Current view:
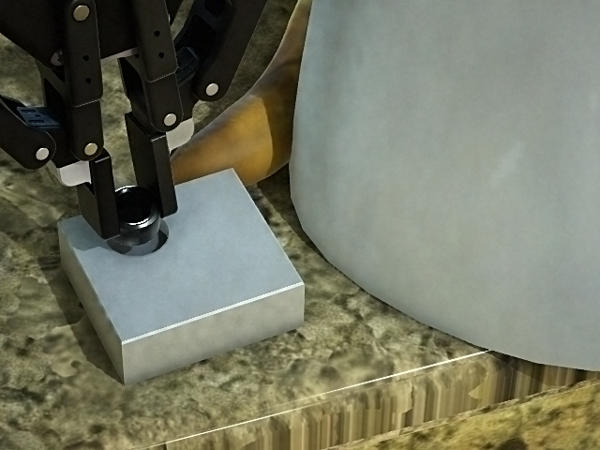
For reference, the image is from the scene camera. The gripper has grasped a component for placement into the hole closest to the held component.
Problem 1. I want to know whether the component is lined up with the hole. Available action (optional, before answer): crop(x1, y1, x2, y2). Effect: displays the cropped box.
crop(60, 170, 190, 300)
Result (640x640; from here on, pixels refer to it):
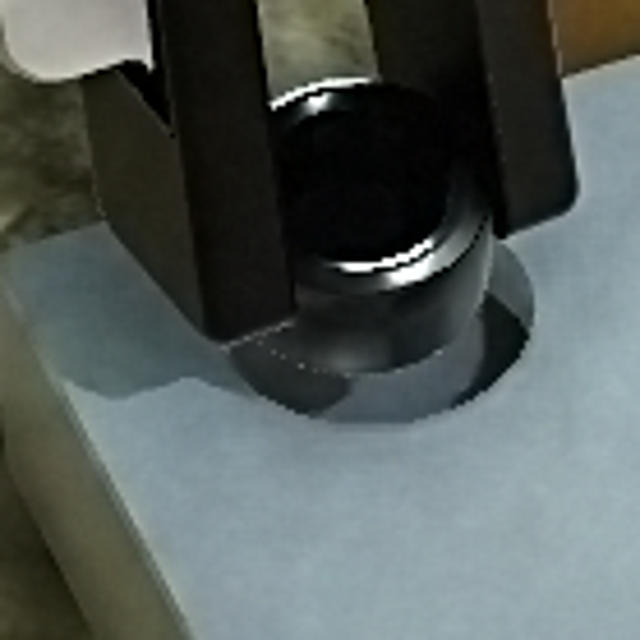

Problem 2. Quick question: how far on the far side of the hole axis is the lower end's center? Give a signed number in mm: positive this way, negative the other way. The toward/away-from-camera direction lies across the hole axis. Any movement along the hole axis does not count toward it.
-4.2

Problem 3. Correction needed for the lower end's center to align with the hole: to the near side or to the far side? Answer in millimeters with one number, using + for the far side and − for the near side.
4.2

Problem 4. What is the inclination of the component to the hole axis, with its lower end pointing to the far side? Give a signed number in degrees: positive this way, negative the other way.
10

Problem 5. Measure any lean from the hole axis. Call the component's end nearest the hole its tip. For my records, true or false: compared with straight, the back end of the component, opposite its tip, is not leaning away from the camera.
True

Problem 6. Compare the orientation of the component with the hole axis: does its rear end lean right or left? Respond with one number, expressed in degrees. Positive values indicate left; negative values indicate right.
-4

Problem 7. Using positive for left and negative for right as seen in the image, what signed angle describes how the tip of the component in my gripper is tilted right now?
4°

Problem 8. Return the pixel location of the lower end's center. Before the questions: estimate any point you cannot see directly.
(355, 270)

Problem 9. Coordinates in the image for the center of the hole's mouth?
(376, 312)

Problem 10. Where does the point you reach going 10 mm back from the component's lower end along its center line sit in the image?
(359, 195)

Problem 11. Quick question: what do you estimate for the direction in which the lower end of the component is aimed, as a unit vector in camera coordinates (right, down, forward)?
[-0.09, 0.56, 0.82]

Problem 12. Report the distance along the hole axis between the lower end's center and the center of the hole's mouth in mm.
9.1 mm

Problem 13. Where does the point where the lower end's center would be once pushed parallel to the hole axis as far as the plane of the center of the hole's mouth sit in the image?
(360, 353)

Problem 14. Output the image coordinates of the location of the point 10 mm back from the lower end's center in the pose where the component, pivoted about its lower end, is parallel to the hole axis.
(349, 178)
